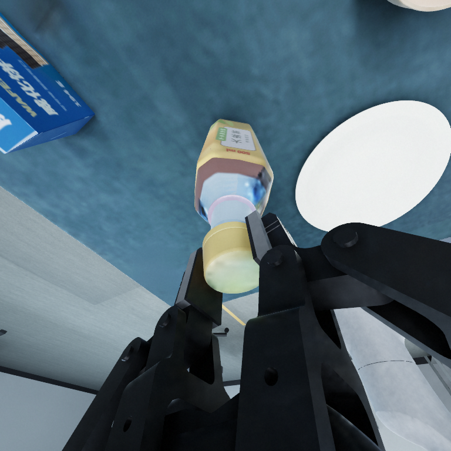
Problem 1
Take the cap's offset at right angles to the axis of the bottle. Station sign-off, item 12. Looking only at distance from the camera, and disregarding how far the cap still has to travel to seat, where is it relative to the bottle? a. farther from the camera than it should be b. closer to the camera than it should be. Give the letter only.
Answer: b
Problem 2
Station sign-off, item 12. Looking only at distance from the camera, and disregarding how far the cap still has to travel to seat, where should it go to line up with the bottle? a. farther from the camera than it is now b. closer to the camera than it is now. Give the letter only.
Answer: a
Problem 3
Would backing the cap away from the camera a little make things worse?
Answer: No
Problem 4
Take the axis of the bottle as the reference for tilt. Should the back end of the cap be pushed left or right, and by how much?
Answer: Left, 8°
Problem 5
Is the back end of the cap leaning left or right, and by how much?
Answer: Right, 8°
